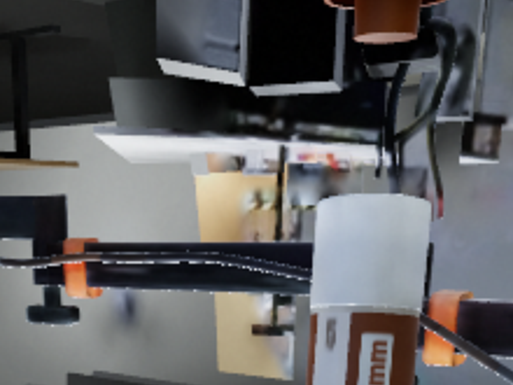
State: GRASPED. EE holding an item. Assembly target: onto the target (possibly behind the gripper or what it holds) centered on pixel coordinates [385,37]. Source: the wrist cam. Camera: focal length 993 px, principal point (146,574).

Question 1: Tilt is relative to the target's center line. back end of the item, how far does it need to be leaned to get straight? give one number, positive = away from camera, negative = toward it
+10°

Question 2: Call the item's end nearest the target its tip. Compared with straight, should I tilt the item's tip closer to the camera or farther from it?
Closer to the camera.

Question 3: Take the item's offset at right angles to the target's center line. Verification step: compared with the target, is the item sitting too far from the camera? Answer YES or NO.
YES

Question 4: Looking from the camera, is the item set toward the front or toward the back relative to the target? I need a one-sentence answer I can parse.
It is set toward the back.
